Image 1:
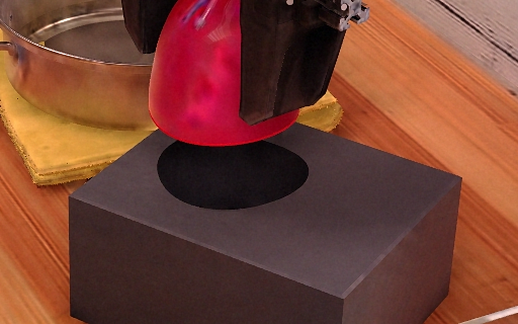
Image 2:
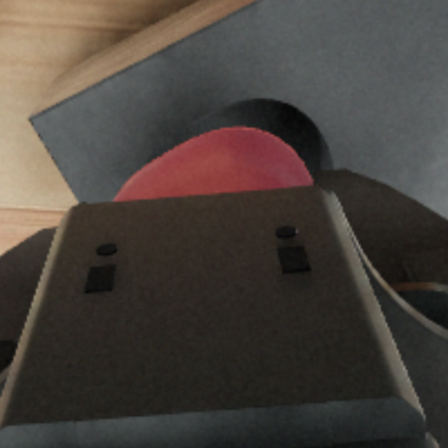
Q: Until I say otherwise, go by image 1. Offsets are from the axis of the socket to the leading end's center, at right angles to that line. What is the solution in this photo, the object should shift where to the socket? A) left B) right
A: B

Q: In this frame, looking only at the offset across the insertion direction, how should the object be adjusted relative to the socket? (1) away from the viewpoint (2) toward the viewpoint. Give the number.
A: 2

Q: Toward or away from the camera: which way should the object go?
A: Toward the camera
